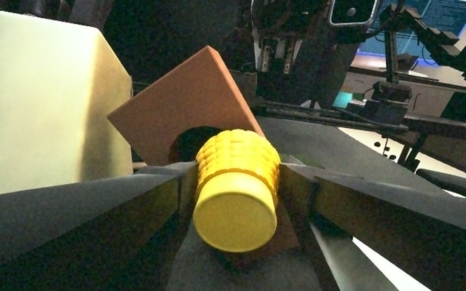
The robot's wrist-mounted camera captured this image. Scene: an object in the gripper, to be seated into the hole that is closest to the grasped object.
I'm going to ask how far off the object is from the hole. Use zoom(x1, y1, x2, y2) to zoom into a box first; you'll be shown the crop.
zoom(120, 31, 380, 291)
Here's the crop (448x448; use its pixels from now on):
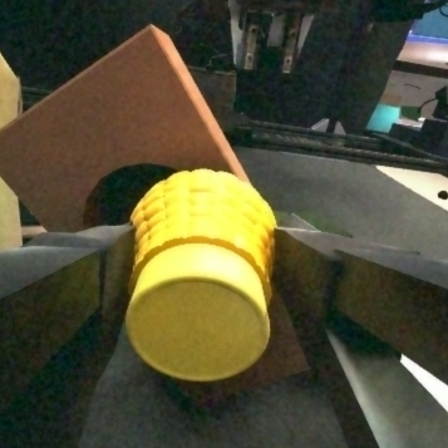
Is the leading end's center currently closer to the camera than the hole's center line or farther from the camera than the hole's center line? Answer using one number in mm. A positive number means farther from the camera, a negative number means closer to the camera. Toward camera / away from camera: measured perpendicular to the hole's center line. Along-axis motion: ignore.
-5
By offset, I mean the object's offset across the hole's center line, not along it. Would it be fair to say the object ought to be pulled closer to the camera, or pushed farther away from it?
pushed
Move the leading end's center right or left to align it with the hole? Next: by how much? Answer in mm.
left, 15 mm
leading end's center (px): (203, 232)
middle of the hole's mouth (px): (150, 229)
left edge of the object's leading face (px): (135, 218)
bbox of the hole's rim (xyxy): [83, 163, 218, 284]
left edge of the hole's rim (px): (82, 216)
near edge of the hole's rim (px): (160, 164)
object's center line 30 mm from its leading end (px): (198, 308)
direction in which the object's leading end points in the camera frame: [0.06, -0.40, 0.91]
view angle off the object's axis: 30°
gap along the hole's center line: 5 mm
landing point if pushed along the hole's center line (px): (203, 223)
